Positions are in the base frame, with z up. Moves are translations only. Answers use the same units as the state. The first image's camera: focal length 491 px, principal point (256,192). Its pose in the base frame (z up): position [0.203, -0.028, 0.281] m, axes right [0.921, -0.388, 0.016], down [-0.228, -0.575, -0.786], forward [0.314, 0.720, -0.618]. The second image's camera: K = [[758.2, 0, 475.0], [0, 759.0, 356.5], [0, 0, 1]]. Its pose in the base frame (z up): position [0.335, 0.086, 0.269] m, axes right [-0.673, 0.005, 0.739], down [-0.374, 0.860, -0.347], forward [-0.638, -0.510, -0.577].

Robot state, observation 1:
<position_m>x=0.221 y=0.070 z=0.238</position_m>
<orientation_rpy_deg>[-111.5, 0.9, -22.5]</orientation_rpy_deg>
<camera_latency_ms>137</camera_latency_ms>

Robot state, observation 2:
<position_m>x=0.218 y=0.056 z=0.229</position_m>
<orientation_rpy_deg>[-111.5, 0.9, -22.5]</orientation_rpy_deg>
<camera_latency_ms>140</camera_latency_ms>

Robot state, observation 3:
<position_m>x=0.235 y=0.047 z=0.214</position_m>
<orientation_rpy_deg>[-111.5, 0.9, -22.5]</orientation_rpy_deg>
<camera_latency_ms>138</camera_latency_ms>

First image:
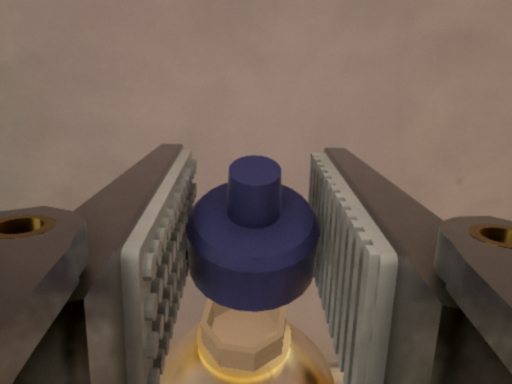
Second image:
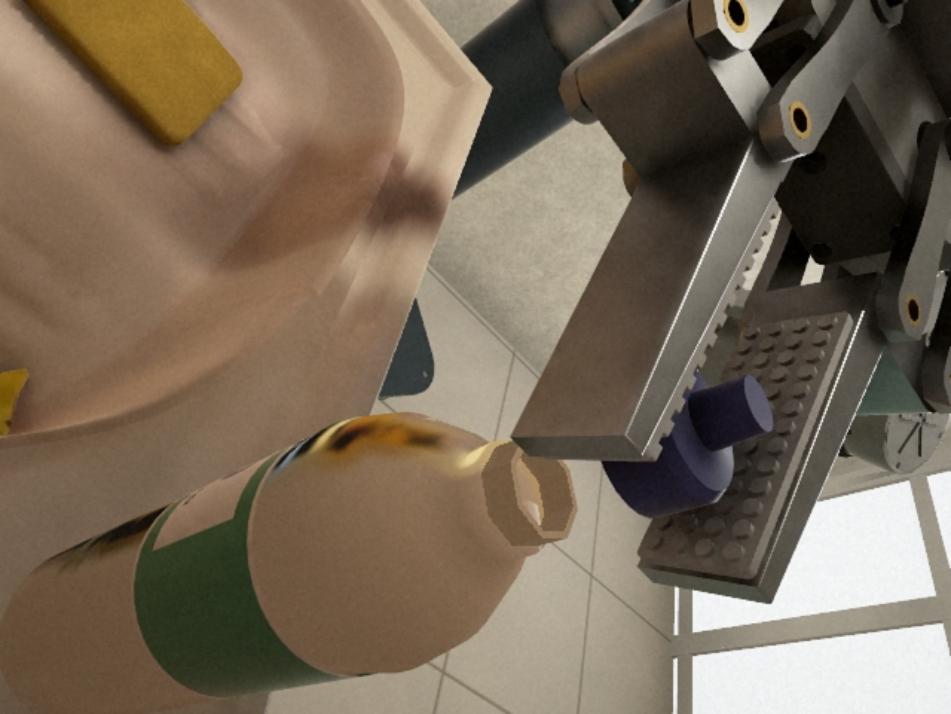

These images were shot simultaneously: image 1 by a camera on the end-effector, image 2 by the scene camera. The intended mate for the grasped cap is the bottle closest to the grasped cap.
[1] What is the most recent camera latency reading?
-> 138 ms
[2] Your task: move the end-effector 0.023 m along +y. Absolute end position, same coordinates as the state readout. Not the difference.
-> x=0.235 y=0.070 z=0.214
